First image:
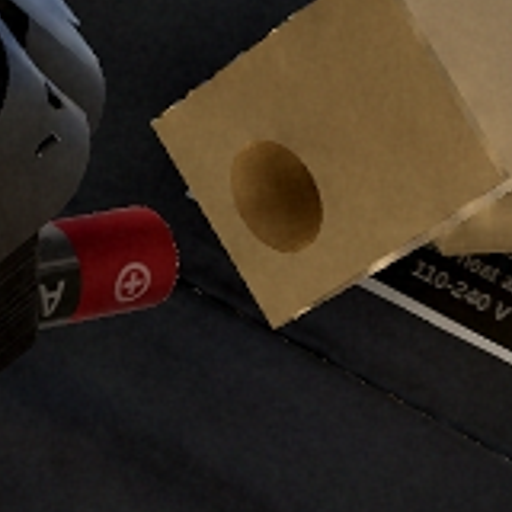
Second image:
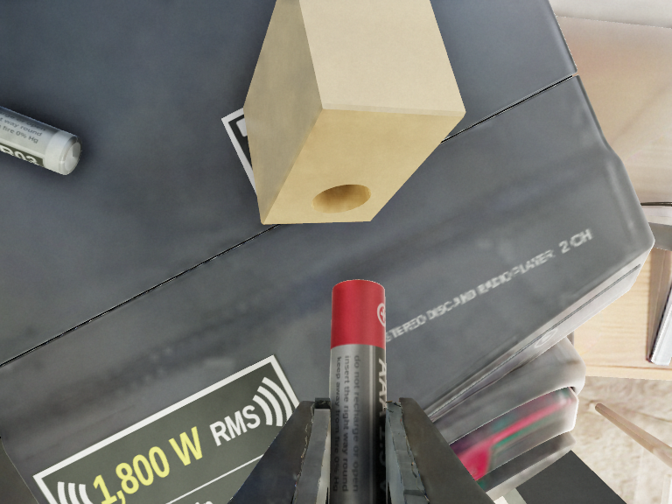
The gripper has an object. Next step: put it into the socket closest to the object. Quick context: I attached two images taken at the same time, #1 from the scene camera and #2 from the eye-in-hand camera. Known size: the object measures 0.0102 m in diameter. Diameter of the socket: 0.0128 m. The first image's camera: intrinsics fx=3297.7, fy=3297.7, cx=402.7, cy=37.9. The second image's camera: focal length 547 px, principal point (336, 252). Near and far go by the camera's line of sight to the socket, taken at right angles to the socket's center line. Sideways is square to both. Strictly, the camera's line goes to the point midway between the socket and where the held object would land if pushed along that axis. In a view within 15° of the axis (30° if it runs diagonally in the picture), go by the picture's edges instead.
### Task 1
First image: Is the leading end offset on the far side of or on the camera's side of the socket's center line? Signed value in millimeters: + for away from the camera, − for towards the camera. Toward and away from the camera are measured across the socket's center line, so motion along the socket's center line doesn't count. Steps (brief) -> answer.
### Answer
The first image: leading end at (157, 253), socket at (276, 196)
The second image: leading end at (358, 282), socket at (341, 199)
Let g be the gap along the axis, d the offset away from the first image's camera, and s the offset downward in the first image
s ≈ -0.5 mm
In the first image it looks 13.3 mm out along the axis: 0.73 g + 0.68 d = 13.3
In the second image it looks -0.2 mm across the axis (right is positive): -0.51 d + 0.86 s = -0.2
Solving: g = 18.6 mm, d = -0.5 mm
Answer: -0.5
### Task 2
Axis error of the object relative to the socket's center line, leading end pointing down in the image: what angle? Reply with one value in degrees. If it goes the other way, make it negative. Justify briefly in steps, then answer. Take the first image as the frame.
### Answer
Leading end at (157, 253)
10 mm back along its center line: (79, 268)
If it were straight, that would be at (89, 289)
The difference has a component of 23.2 px up in the image
At about 10.05 px/mm, that's 23.2 / 10.05 = 2.3 mm
Its tail end leans asin(2.3 / 10) = 13° that way, so its leading end points down in the image
Answer: 13
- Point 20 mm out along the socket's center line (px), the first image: (147, 264)
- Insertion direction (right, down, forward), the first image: [0.62, -0.31, 0.72]
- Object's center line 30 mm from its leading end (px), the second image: (357, 443)
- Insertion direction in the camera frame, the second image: [-0.19, -0.92, 0.34]
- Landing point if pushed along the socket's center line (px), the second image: (340, 198)
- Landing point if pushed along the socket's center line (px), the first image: (276, 191)
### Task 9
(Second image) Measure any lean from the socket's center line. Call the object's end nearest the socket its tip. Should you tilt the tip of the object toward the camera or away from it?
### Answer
toward
